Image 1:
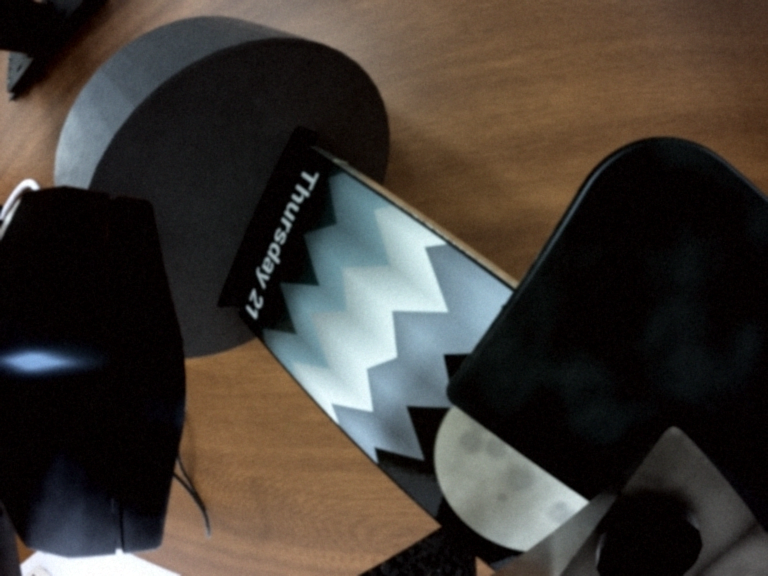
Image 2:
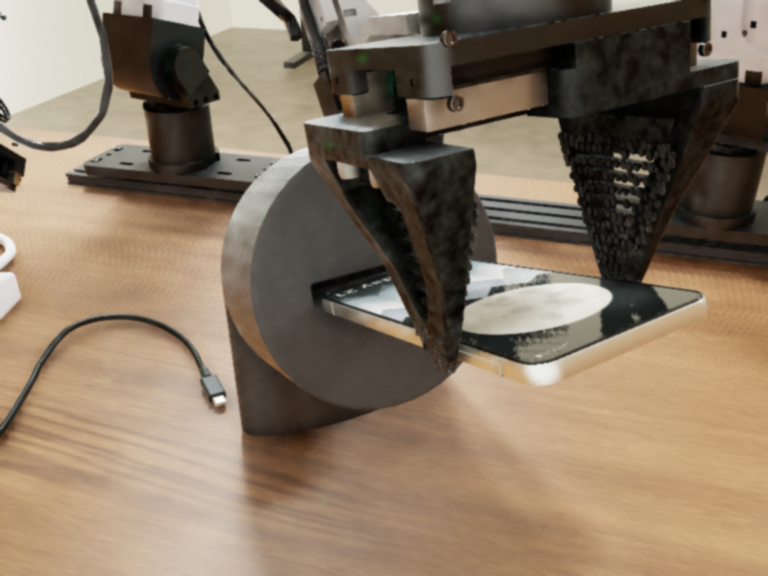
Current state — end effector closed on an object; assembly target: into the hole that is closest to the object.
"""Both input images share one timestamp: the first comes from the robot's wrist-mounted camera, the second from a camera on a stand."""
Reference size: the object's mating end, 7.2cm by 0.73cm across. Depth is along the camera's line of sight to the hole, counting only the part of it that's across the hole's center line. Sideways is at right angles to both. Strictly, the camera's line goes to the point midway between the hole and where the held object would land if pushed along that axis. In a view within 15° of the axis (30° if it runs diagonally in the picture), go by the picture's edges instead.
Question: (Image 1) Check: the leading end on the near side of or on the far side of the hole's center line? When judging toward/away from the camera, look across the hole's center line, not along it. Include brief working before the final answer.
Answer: Image 1: leading end at [267, 229], hole at [262, 224]
Image 2: leading end at [384, 281], hole at [383, 276]
Let g be the gap along the axis, d the offset away from image 1's camera, and s the offset downward in image 1
s ≈ 0.0 mm
In image 1 it looks 2.7 mm out along the axis: 0.74 g + 0.67 d = 2.7
In image 2 it looks 2.2 mm across the axis (down is positive): 1.0 d = 2.2
Solving: g = 1.7 mm, d = 2.2 mm
Answer: far side
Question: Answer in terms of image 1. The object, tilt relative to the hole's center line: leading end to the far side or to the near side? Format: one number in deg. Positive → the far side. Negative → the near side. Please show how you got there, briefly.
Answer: Leading end at [267, 229]
50 mm back along its center line: [358, 314]
If it were straight, that would be at [359, 315]
The difference has a component of 1.3 px to the near side
At about 1.26 px/mm, that's 1.3 / 1.26 = 1.0 mm
Its rear end leans asin(1.0 / 50) = 1° that way, so its leading end points to the far side
Answer: 1
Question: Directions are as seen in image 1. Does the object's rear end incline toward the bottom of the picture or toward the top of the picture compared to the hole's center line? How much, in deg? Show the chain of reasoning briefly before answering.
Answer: Leading end at [267, 229]
50 mm back along its center line: [358, 314]
If it were straight, that would be at [359, 315]
The difference has a component of 0.3 px toward the top of the picture
At about 3.28 px/mm, that's 0.3 / 3.28 = 0.1 mm
Its rear end leans asin(0.1 / 50) = 0° that way
Answer: 0 degrees
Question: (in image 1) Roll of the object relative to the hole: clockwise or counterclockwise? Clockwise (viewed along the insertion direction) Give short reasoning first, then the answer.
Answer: Across its leading end, its midline runs from [240, 300] to [302, 148]
Matched to the hole, that would run from [237, 300] to [305, 149]
So it's rolled about 2° counterclockwise
Answer: counterclockwise
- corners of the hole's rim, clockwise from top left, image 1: [296, 125], [319, 134], [238, 305], [215, 308]
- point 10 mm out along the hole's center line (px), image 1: [277, 239]
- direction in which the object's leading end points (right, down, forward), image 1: [-0.70, -0.59, 0.40]
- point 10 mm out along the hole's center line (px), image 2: [393, 279]
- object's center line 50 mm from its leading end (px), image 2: [435, 293]
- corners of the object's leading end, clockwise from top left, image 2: [322, 293], [438, 256], [441, 270], [325, 308]
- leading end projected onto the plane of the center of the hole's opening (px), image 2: [382, 281]
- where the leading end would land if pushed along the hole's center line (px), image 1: [264, 227]
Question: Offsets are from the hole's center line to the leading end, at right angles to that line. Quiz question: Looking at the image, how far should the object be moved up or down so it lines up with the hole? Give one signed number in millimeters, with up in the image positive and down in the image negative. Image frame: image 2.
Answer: +2.2 mm
